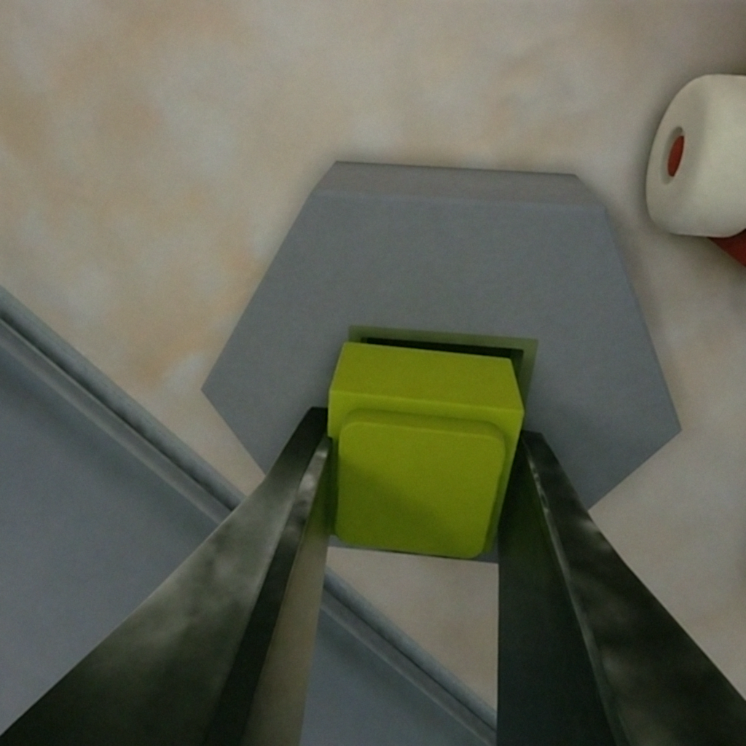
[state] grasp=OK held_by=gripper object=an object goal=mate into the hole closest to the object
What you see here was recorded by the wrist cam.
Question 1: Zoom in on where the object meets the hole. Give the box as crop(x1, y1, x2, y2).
crop(300, 250, 650, 600)
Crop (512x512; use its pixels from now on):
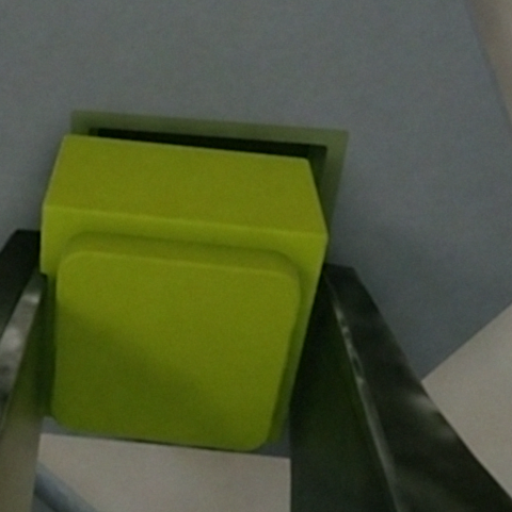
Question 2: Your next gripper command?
Move the object 3.3 mm to the right and 1.6 mm away from the viewer. Then push it straight in.
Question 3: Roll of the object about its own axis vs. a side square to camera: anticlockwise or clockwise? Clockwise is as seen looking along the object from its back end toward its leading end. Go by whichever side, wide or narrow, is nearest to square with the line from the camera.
Clockwise
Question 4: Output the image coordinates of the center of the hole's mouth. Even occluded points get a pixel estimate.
(196, 235)
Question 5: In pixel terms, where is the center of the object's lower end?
(172, 247)
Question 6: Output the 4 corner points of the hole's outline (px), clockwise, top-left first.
(88, 126), (328, 145), (293, 331), (83, 312)
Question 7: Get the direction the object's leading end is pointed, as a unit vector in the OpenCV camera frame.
[0.09, -0.47, 0.88]
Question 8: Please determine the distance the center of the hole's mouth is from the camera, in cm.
12.5 cm
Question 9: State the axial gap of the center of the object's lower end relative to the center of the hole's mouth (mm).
5.7
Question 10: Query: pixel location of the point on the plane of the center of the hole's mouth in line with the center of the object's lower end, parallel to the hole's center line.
(174, 224)
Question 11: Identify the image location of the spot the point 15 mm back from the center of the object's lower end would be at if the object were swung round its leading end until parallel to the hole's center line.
(168, 316)
